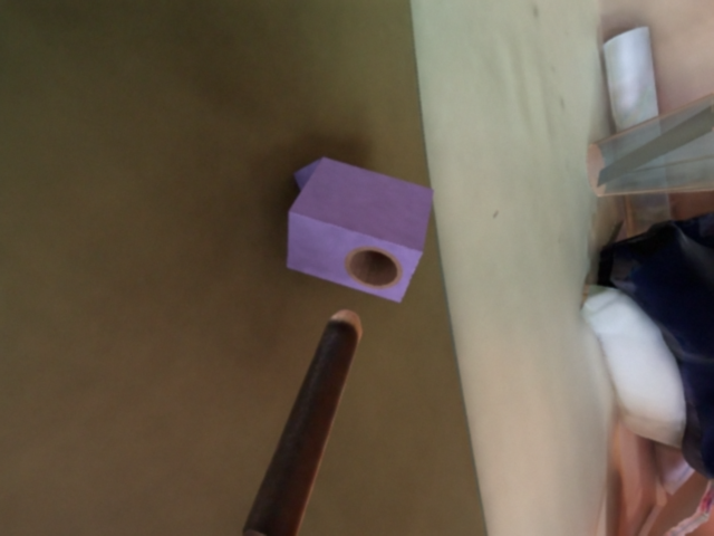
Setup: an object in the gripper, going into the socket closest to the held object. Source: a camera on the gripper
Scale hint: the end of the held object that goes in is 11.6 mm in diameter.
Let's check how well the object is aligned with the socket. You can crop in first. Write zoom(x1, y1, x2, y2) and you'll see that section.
zoom(170, 180, 450, 460)
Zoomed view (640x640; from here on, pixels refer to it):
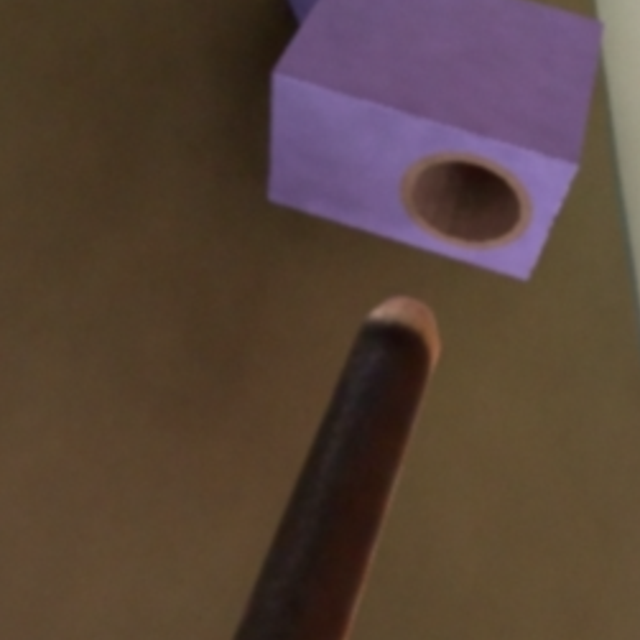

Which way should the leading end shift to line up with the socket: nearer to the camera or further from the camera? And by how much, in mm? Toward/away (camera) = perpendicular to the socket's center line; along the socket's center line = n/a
5.3 mm nearer

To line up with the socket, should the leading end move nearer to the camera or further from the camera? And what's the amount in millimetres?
5.3 mm nearer
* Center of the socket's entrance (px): [465, 203]
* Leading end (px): [408, 313]
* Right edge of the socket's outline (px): [519, 220]
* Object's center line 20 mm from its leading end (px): [363, 437]
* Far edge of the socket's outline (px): [453, 238]
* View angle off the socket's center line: 47.2°
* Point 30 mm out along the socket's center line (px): [414, 366]
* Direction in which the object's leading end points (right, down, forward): [0.27, -0.69, 0.67]
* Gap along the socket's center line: 18.9 mm
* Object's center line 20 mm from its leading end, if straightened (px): [366, 438]
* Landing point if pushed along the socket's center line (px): [439, 218]
